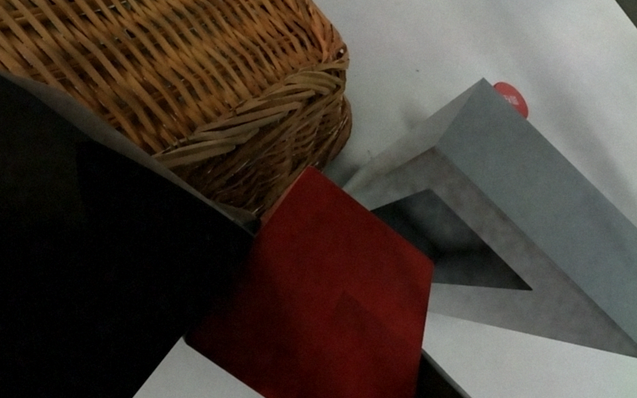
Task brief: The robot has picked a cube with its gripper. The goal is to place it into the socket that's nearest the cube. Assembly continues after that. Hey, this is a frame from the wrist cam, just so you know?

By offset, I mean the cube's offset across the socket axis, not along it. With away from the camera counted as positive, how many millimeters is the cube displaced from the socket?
-16 mm
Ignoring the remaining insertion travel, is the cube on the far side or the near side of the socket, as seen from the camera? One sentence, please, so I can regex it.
It is on the near side.
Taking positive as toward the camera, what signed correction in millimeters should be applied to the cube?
-16 mm
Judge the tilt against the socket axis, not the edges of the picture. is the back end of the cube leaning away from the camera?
no
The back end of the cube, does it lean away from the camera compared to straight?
No
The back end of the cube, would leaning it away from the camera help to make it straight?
Yes
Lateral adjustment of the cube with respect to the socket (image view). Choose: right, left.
Right
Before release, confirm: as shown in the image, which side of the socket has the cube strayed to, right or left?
Left
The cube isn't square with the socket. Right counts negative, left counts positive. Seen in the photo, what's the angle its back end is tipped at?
-13°
